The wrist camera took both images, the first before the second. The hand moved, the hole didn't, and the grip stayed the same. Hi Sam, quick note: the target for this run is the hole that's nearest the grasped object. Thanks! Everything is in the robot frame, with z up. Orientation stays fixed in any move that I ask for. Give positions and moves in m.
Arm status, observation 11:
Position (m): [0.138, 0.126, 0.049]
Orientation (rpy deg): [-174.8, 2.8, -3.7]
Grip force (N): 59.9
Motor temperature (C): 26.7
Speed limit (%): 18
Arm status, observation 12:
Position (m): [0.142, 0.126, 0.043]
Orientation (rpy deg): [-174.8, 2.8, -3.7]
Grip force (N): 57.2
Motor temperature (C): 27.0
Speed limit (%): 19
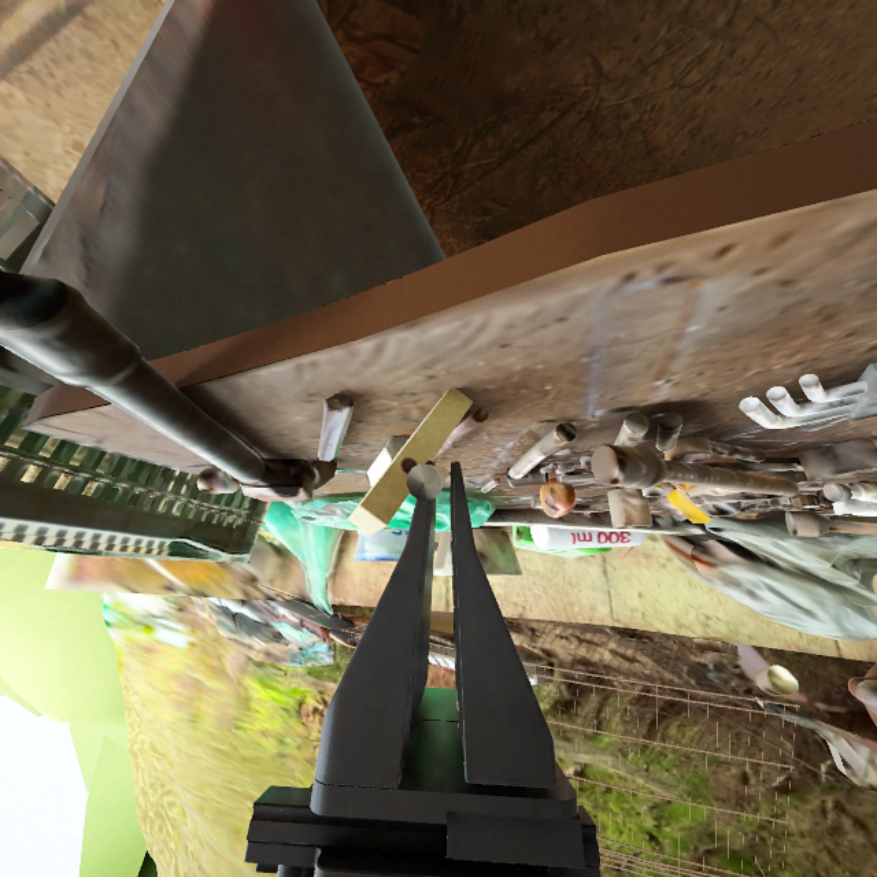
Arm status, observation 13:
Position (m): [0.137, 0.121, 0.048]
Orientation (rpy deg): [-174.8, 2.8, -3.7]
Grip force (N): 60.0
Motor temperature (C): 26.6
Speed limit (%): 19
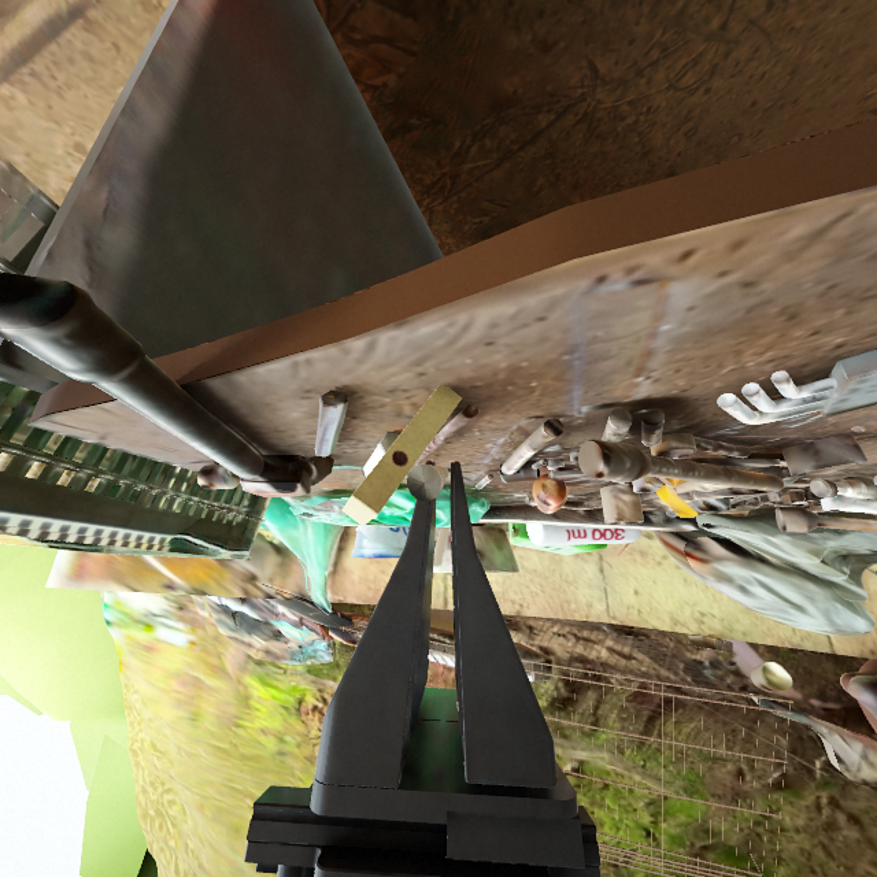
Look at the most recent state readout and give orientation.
[-174.8, 2.8, -3.7]

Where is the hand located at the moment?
[0.137, 0.121, 0.048]

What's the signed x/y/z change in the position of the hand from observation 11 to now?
[-0.001, -0.005, -0.001]
